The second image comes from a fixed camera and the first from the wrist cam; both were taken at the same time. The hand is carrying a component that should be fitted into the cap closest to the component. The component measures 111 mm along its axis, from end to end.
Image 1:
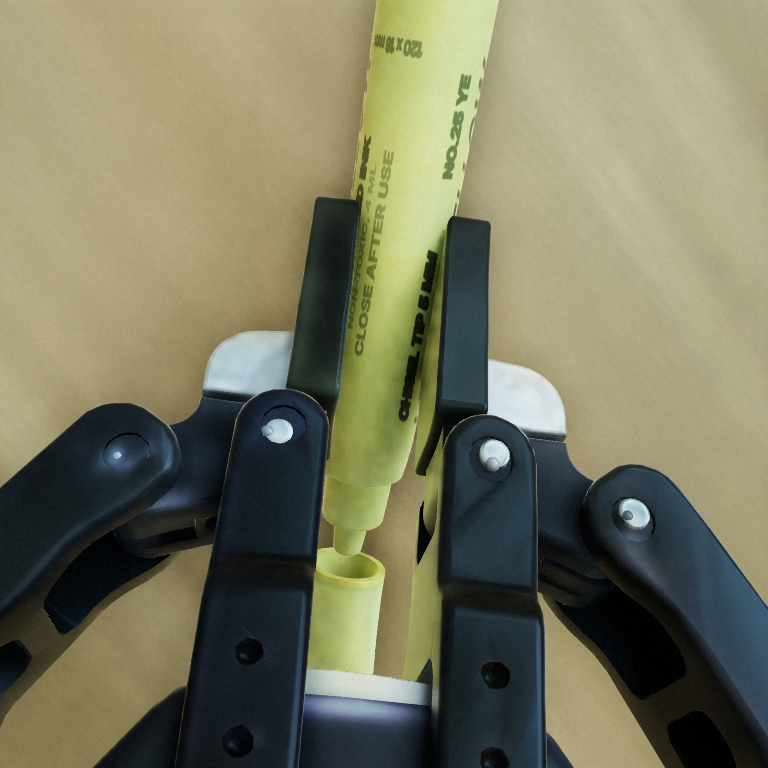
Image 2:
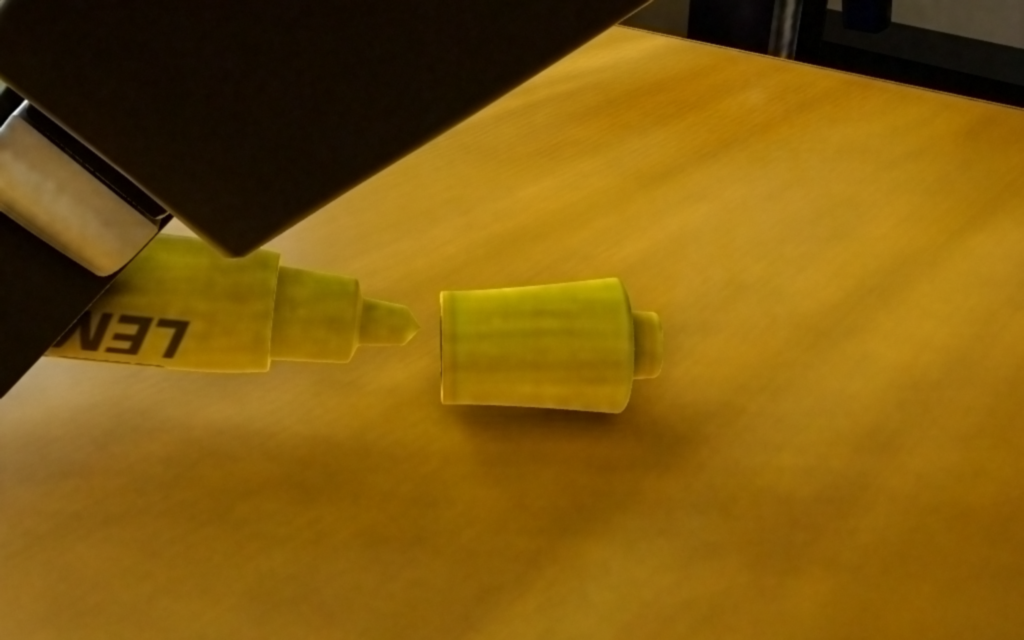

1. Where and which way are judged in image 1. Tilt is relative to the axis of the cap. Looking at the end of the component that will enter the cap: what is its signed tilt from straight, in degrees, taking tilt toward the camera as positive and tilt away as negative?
-8.6°
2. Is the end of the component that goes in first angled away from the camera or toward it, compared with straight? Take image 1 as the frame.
away
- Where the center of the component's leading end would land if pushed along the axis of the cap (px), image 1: (342, 571)
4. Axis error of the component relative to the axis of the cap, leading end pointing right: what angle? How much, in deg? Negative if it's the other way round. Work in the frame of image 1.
0.9
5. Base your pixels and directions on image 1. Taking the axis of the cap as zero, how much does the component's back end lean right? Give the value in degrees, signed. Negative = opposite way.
-0.9
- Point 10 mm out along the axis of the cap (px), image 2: (367, 348)
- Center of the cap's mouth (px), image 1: (346, 563)
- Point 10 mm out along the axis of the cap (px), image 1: (355, 515)
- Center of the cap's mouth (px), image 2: (441, 347)
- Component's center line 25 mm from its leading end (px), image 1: (365, 437)
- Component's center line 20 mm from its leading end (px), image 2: (267, 311)
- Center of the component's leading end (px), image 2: (420, 327)
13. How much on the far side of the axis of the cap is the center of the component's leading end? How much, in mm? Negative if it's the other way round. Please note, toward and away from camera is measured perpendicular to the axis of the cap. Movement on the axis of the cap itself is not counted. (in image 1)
-3.5
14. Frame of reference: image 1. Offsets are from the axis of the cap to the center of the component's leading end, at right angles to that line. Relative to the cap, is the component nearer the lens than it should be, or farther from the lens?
Nearer
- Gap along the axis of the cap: 2.8 mm
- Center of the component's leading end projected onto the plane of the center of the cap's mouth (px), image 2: (441, 327)
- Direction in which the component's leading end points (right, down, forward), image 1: [-0.16, 0.92, 0.35]
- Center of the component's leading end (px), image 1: (345, 557)
